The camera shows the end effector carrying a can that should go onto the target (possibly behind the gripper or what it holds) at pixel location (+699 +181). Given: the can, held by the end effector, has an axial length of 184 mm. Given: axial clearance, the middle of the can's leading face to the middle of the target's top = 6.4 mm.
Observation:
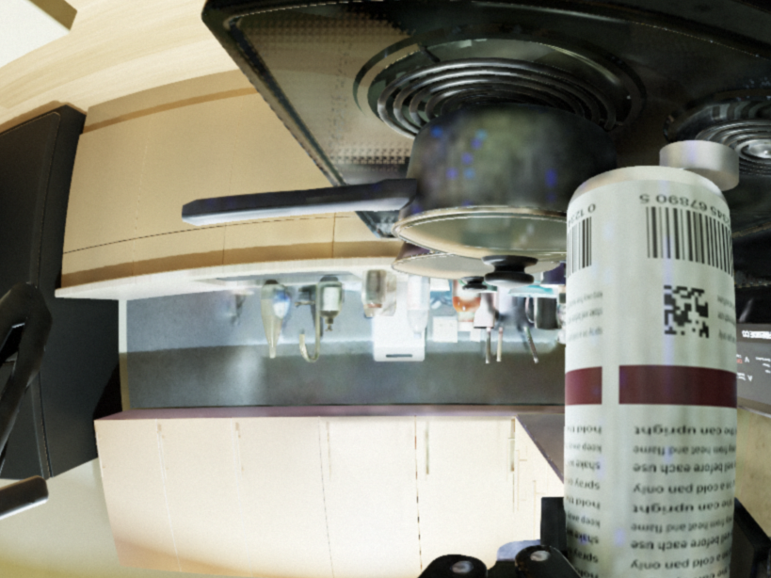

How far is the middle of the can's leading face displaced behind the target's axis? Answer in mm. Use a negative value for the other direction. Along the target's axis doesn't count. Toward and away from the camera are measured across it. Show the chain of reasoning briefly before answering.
Leading end at (647, 200), target at (699, 181)
Gap along the axis ≈ 6.4 mm
Pushed straight on, it lands at (648, 182)
Its miss has a component of 3.0 px away from the viewer
Scale that way ≈ 0.91 px/mm
Offset = 3.0 / 0.91 = 3.3 mm
Answer: 3.3

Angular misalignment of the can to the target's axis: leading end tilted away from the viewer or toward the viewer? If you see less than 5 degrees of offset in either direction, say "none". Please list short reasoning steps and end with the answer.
If it were straight, the can would be seen about 74° from end-on
It's seen about 64° from end-on
Its back end leans 74 - 64 = 10° toward the viewer, so its leading end points away from the viewer
Answer: Away

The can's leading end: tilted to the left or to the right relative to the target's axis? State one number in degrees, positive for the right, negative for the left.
-4
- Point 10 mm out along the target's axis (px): (699, 210)
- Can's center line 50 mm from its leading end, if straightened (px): (642, 348)
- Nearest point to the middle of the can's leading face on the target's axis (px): (699, 200)
